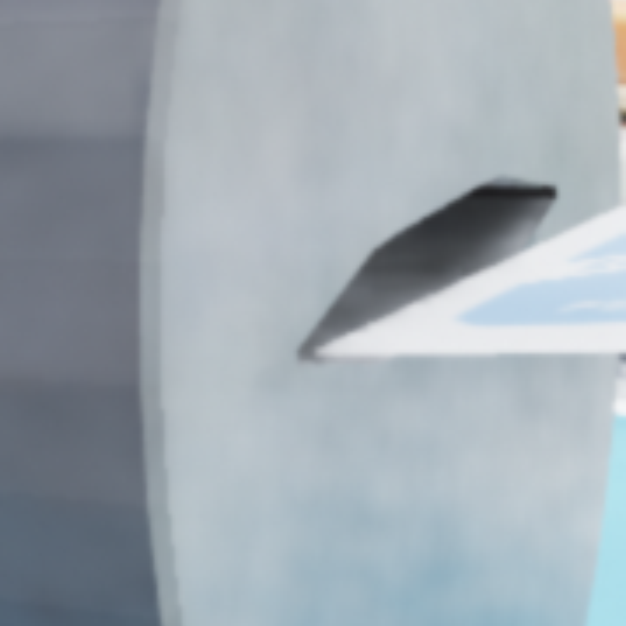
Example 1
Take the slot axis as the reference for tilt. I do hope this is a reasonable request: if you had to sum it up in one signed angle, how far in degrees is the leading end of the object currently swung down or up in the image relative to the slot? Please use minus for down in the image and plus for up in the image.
-4°
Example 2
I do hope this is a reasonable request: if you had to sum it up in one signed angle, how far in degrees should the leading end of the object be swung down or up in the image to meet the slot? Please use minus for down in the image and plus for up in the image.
+4°
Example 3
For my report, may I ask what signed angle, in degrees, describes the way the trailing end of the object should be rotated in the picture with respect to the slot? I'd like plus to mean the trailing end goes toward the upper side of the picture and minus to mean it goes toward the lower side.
-4°
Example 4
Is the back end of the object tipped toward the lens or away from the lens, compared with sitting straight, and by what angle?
Toward the lens, 8°
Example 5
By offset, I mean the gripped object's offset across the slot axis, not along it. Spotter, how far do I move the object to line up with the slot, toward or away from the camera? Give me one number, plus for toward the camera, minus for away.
-10.4 mm
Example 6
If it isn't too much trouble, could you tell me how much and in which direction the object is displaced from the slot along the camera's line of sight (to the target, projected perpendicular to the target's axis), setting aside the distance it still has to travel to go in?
10.4 mm toward the camera
